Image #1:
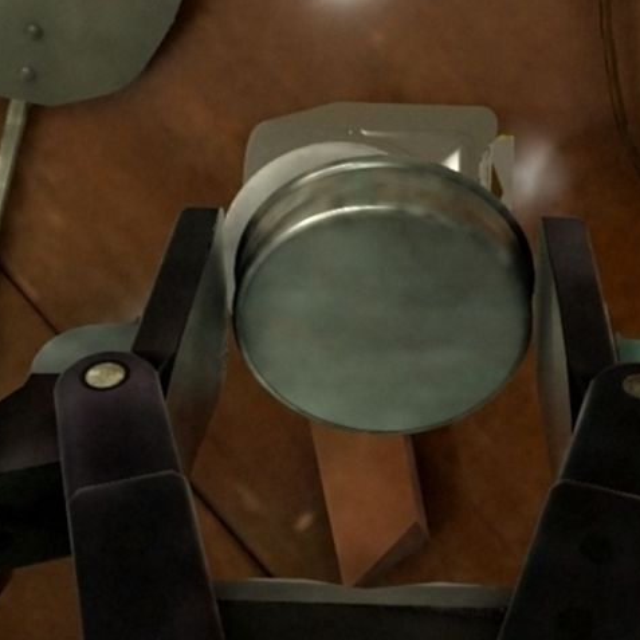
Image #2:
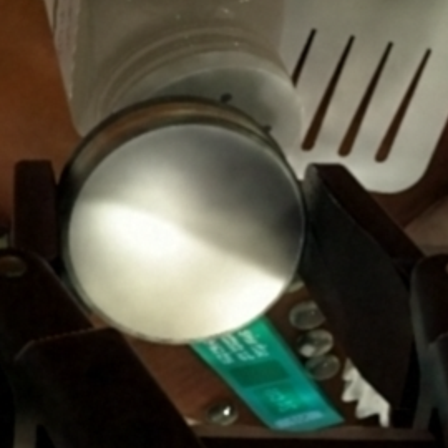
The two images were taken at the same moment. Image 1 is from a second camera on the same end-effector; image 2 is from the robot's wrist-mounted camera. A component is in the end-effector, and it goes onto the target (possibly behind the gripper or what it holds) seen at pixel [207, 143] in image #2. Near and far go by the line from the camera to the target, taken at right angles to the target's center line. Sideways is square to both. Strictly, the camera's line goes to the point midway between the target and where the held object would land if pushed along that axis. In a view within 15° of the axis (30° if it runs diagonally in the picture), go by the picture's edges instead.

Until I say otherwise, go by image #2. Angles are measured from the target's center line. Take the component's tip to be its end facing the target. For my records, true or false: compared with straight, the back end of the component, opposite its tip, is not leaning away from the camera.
True

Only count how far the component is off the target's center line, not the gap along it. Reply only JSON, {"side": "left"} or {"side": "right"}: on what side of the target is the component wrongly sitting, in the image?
{"side": "left"}

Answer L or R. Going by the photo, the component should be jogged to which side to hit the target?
R

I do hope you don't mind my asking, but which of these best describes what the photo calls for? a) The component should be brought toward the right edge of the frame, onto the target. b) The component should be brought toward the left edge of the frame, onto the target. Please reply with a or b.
a
